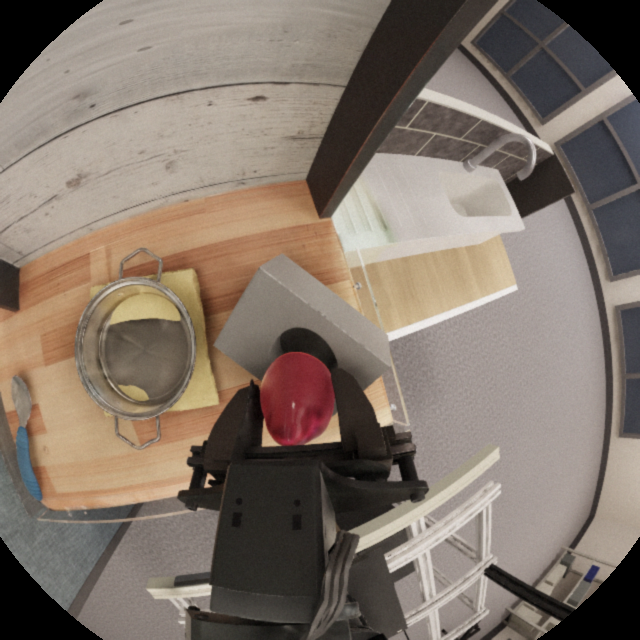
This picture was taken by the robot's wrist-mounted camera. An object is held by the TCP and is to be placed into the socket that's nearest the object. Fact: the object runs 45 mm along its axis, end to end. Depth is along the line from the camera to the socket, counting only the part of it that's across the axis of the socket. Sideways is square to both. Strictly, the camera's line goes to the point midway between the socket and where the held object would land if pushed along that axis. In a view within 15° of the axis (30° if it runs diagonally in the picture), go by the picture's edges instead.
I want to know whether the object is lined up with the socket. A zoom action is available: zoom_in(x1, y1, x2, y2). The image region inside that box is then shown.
zoom_in(210, 290, 410, 490)
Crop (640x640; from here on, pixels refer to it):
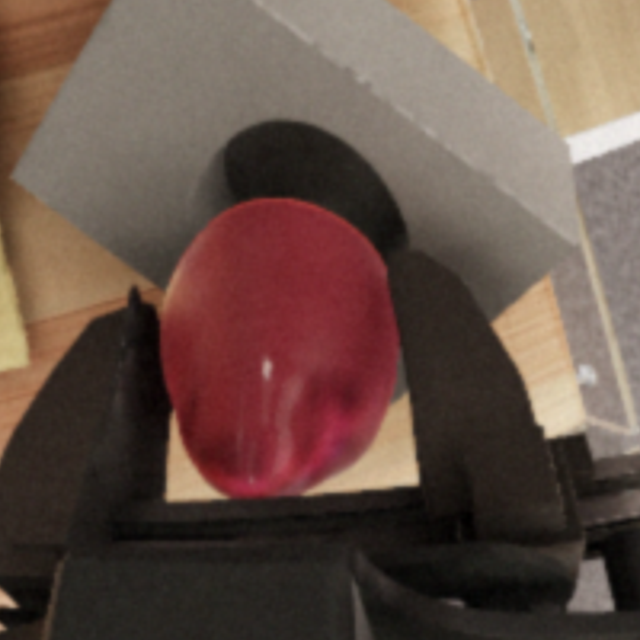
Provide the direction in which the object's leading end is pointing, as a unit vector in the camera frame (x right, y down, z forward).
[-0.03, -0.52, 0.86]
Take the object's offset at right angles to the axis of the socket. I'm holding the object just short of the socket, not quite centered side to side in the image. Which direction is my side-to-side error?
Rightward.
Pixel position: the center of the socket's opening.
(293,232)
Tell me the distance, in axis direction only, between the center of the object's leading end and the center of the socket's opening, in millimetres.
10.8
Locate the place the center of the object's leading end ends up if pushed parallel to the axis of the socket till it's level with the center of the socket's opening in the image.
(294,259)
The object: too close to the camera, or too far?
Too far
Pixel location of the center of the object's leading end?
(280,294)
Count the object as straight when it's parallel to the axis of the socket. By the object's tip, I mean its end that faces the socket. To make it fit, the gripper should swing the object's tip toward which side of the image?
Right
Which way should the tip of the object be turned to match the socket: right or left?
Right
